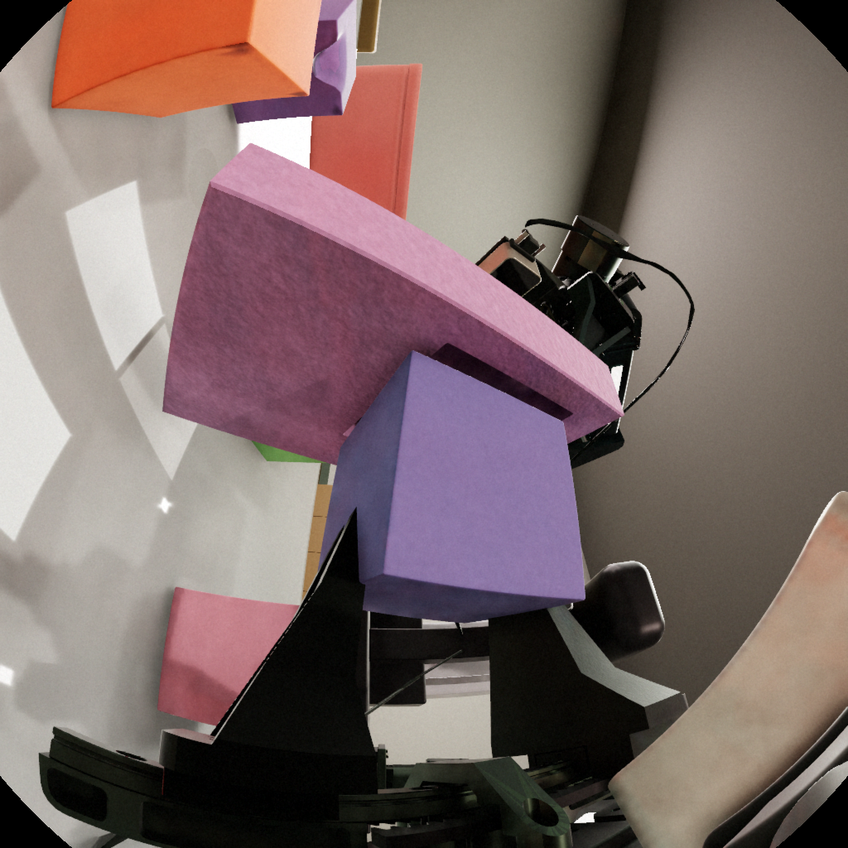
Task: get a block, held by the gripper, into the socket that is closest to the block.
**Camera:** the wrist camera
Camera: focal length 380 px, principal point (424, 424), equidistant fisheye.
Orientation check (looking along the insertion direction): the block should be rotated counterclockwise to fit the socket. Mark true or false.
False

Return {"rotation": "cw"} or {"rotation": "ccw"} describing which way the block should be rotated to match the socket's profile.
{"rotation": "cw"}

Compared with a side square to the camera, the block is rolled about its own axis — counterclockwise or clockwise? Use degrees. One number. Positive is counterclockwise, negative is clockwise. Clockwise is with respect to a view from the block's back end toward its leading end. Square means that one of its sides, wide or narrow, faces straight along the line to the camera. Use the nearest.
-31

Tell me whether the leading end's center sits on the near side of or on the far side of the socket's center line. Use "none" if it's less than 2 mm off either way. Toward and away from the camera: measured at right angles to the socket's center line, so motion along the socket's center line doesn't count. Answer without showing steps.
Near side

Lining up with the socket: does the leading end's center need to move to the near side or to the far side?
Far side

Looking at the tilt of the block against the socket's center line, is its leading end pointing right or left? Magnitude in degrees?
4 degrees right

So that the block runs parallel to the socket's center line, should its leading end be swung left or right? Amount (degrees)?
4 degrees left

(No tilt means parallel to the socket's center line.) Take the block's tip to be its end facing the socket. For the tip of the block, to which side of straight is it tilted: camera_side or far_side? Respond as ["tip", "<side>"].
["tip", "far_side"]

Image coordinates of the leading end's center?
(447, 435)

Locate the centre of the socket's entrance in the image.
(458, 425)

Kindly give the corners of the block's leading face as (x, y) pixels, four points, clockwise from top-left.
(411, 348), (567, 422), (468, 488), (340, 446)

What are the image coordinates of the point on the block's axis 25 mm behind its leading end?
(445, 500)

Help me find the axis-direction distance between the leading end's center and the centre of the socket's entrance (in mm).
7

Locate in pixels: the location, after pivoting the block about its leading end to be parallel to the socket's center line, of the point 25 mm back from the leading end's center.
(450, 502)

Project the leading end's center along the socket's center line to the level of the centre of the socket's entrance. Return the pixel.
(446, 418)
